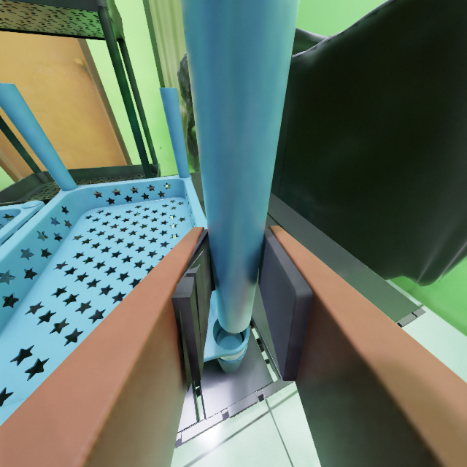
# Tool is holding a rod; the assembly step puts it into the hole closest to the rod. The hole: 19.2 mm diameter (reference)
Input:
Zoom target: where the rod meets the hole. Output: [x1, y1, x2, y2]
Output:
[150, 230, 320, 400]
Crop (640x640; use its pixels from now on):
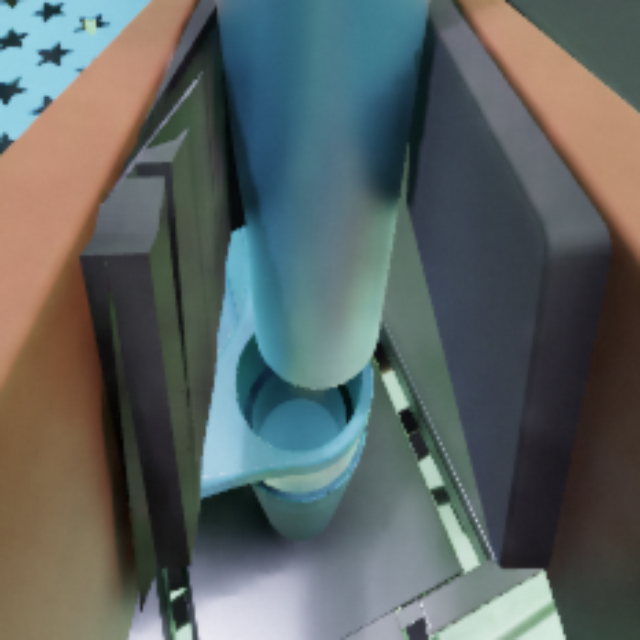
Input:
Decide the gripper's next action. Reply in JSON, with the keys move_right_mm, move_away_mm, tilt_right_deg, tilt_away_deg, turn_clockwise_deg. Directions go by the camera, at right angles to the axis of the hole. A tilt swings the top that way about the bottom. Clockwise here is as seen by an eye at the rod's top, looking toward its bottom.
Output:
{"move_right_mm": -2.7, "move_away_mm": -1.8, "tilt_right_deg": 0, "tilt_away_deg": -6, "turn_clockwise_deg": 0}
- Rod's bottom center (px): [316, 327]
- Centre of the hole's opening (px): [298, 376]
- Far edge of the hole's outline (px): [299, 312]
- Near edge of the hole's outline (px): [297, 451]
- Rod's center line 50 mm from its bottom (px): [321, 52]
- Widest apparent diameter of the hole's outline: 138 px
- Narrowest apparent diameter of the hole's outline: 125 px
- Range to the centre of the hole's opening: 11.0 cm
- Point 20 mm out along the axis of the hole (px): [297, 318]
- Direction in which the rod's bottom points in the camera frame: [-0.01, 0.83, 0.56]
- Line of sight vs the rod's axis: 29°
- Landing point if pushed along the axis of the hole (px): [315, 363]
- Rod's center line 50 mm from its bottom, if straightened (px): [324, 88]
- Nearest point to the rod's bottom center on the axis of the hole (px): [297, 341]
